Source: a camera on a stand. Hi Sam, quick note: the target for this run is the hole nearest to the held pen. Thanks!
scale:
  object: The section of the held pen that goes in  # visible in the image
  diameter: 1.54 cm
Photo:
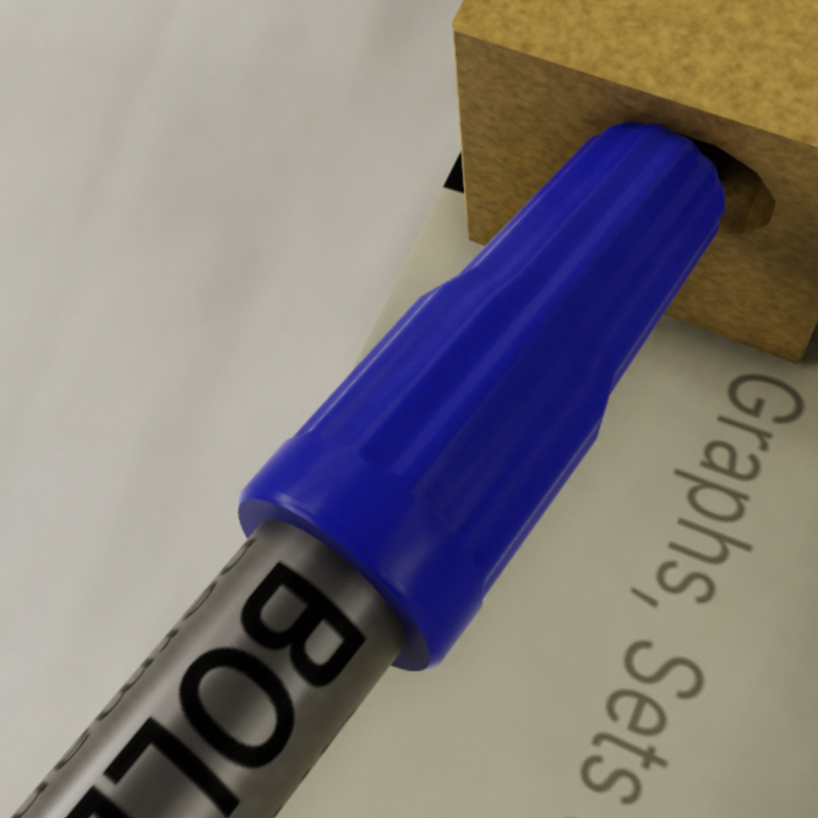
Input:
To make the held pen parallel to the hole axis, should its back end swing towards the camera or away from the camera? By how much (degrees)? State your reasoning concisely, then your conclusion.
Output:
If it were straight, the held pen would be seen about 61° from end-on
It's seen about 53° from end-on
Its back end leans 61 - 53 = 8° towards the camera, so its leading end points away from the camera
=> Away, 8°
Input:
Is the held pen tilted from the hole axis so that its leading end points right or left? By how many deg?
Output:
Right, 11°
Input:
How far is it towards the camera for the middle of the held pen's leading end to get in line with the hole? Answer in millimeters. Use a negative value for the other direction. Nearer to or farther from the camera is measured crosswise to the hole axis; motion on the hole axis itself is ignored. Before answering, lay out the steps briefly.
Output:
Leading end at (663, 171), hole at (683, 182)
Gap along the axis ≈ 1.6 mm
Pushed straight in, it lands at (669, 157)
Its miss has a component of 18.4 px towards the camera
Scale that way ≈ 5.3 px/mm
Offset = 18.4 / 5.3 = 3.5 mm
=> -3.5
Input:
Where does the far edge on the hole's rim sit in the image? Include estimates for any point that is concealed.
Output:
(665, 220)
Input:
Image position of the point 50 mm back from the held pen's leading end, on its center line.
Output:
(331, 584)
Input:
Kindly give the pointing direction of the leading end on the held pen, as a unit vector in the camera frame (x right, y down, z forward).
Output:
[0.65, -0.63, 0.43]
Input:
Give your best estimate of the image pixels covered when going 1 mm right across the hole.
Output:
11.3
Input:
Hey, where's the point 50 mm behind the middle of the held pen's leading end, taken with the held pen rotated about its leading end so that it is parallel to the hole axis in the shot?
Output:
(436, 682)
